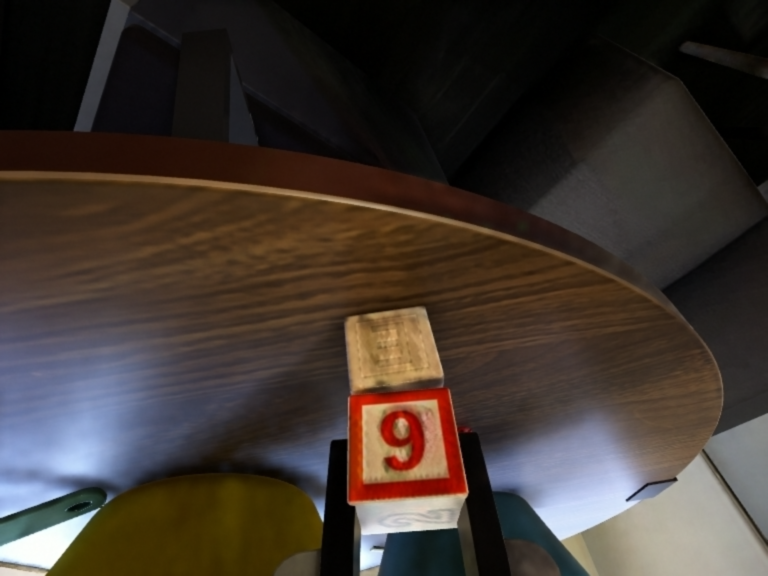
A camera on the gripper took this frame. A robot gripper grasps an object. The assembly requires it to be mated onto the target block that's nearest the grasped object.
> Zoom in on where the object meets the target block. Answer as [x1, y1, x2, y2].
[260, 316, 520, 576]
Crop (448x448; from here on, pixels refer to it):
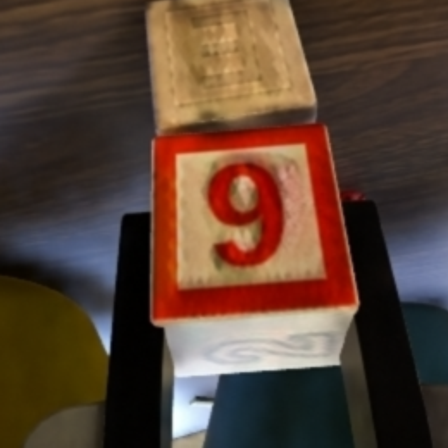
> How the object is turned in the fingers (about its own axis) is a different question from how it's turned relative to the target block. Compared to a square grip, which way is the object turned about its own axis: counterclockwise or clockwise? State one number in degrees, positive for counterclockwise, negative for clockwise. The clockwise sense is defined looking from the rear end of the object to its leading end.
2
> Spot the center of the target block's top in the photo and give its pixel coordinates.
x=240, y=156
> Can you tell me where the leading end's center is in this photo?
x=241, y=168
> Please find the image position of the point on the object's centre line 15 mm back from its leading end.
x=247, y=251
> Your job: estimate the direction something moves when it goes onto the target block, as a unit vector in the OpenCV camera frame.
[-0.13, -0.72, 0.68]
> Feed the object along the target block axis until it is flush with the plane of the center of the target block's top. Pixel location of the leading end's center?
x=239, y=156
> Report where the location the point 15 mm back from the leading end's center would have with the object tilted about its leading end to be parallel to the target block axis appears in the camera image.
x=255, y=251
